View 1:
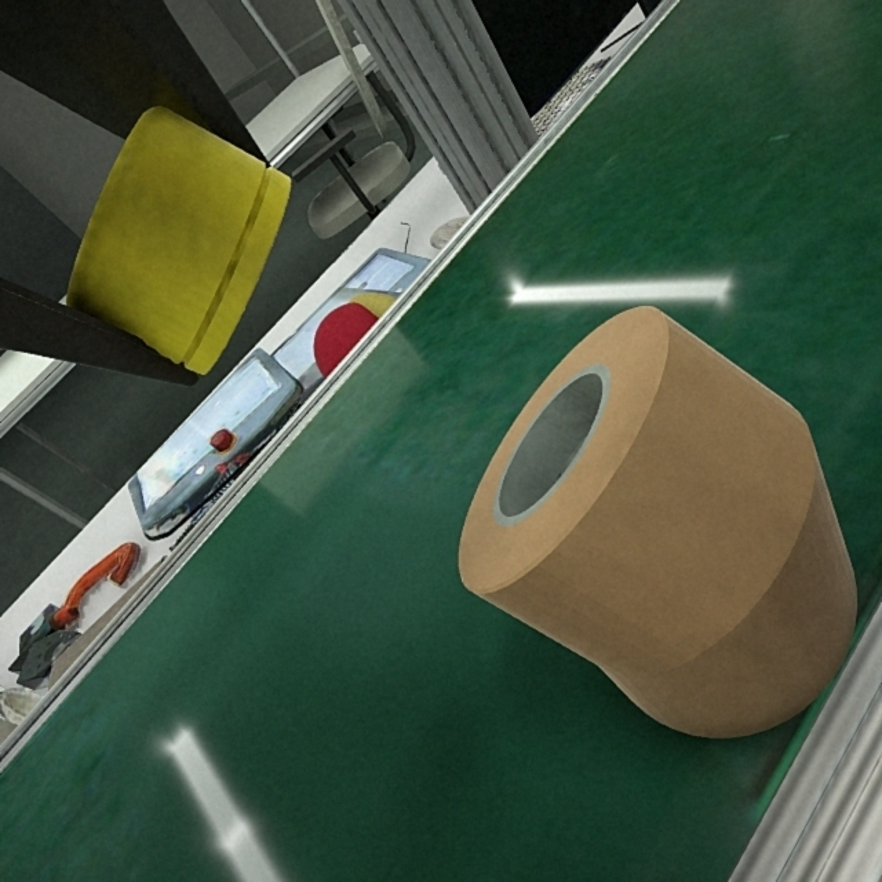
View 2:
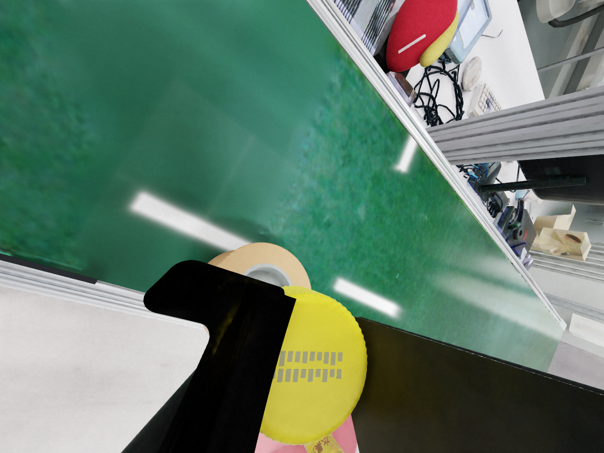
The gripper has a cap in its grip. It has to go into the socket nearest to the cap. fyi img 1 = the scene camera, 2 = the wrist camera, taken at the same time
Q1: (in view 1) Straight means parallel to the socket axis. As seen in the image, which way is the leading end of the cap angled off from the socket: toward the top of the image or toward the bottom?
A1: top
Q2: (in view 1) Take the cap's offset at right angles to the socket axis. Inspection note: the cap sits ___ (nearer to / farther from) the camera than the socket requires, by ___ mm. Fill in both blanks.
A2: Nearer to, 24 mm
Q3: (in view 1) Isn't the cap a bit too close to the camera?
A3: Yes
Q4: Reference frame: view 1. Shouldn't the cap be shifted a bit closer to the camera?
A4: No
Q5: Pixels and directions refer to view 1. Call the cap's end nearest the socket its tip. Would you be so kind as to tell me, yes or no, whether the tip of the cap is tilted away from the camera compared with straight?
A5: Yes
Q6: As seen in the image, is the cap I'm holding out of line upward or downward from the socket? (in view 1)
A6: downward
